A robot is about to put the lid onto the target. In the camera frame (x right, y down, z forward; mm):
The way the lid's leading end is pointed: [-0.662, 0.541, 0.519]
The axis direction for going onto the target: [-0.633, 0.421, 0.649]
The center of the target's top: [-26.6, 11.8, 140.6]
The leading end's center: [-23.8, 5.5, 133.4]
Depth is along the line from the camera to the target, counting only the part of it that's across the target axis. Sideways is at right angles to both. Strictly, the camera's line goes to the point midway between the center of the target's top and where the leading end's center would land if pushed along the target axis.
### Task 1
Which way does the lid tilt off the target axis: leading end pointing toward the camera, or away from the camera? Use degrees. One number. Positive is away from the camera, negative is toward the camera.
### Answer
-9
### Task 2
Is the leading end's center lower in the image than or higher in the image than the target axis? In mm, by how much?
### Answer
Higher, 3.8 mm
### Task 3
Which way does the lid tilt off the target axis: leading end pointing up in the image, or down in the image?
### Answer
Down
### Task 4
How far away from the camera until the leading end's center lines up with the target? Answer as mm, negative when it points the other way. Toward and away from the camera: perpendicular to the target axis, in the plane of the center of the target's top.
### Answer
1.5
